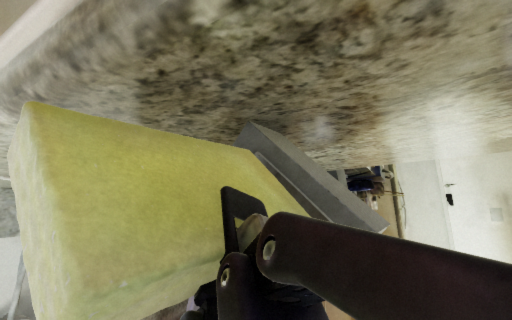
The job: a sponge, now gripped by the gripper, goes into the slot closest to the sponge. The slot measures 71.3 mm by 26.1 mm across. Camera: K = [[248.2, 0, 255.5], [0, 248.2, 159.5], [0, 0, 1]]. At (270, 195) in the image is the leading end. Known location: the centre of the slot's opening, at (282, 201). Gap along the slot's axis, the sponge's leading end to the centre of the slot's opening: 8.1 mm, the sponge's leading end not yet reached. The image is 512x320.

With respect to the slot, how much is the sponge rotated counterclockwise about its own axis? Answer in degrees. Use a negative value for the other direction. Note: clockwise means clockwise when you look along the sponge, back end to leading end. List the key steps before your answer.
Across its leading end, its midline runs from (241, 161) to (307, 237)
Matched to the slot, that would run from (239, 163) to (309, 235)
So it's rolled about 4° clockwise
Answer: -4

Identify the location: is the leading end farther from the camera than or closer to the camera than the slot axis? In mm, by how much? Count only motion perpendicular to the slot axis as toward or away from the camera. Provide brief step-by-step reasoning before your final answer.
Leading end at (270, 195), slot at (282, 201)
Gap along the axis ≈ 8.1 mm
Pushed straight in, it lands at (277, 195)
Its miss has a component of 4.6 px farther from the camera
Scale that way ≈ 1.33 px/mm
Offset = 4.6 / 1.33 = 3.5 mm
Answer: Farther, 3.5 mm

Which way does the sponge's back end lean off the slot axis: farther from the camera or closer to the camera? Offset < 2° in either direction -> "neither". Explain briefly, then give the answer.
If it were straight, the sponge would be seen about 32° from end-on
It's seen about 31° from end-on
Its back end leans 32 - 31 = 1° closer to the camera, so its leading end points farther from the camera
Answer: neither

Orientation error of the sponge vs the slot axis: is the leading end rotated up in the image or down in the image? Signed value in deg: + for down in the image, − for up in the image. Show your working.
Leading end at (270, 195)
50 mm back along its center line: (215, 197)
If it were straight, that would be at (214, 195)
The difference has a component of 1.9 px down in the image
At about 2.16 px/mm, that's 1.9 / 2.16 = 0.9 mm
Its back end leans asin(0.9 / 50) = 1° that way, so its leading end points up in the image
Answer: -1

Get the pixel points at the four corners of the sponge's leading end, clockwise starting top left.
(250, 149), (319, 224), (294, 250), (232, 173)

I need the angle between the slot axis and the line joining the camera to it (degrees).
29°

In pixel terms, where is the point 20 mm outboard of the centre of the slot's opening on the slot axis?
(265, 202)

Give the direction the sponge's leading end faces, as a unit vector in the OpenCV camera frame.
[0.56, 0.10, 0.82]
